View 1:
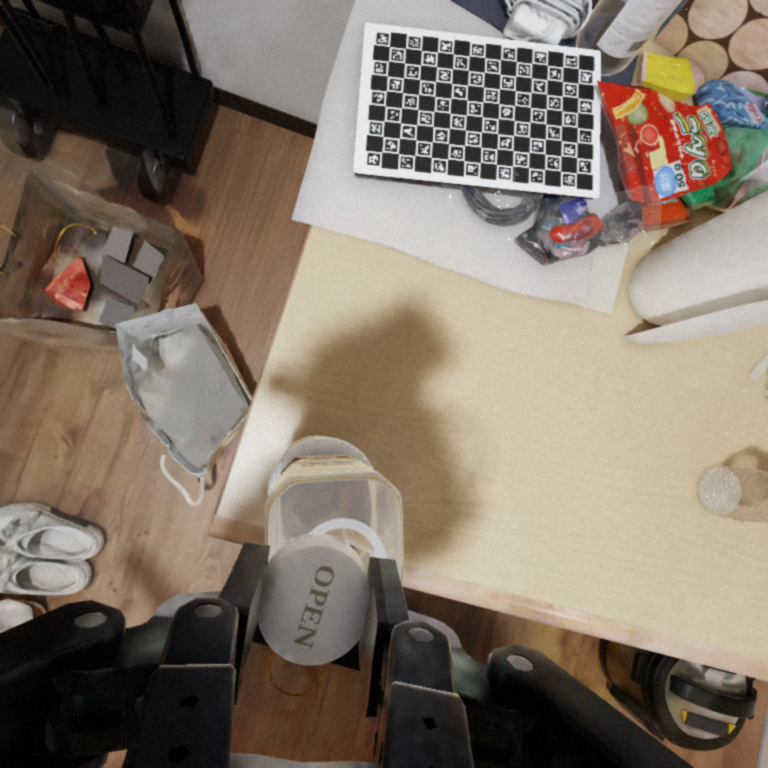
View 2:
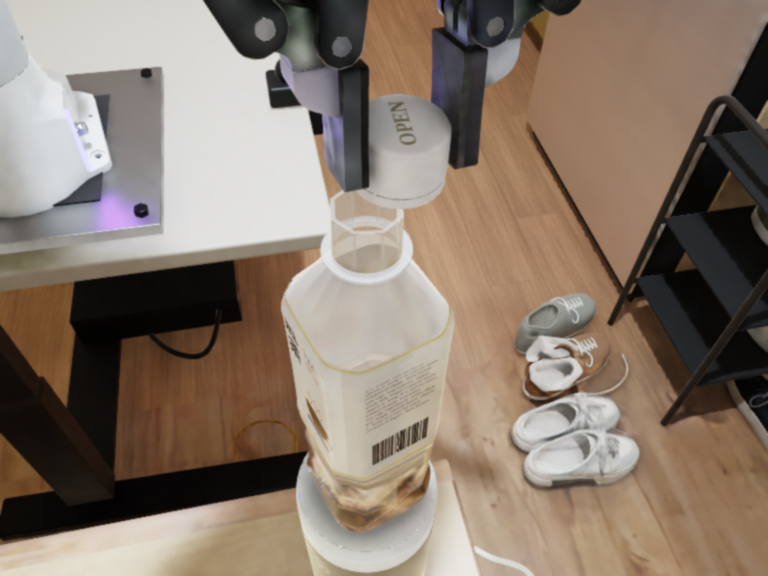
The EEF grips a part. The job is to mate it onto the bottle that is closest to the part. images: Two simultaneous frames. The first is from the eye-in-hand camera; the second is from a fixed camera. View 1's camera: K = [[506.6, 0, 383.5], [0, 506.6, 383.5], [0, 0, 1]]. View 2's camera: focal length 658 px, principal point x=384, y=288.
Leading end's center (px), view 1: x=314, y=586
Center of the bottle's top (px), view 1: x=345, y=580
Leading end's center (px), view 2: x=396, y=174
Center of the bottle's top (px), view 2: x=366, y=207
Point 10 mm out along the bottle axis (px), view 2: x=366, y=184
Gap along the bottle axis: 11.5 mm
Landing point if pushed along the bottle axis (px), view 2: x=395, y=201
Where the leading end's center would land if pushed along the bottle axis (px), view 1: x=314, y=575
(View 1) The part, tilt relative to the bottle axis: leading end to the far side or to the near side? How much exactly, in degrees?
4 degrees to the far side
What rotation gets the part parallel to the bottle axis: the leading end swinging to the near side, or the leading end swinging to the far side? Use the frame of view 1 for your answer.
Near side
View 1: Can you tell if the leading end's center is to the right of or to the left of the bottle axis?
Left
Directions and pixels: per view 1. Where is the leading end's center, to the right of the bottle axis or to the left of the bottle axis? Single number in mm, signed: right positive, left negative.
-9.6
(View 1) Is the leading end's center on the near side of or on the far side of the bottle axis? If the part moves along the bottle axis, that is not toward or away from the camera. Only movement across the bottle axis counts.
Near side
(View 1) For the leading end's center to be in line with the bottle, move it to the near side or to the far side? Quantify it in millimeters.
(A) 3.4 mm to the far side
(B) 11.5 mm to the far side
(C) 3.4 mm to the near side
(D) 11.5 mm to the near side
A
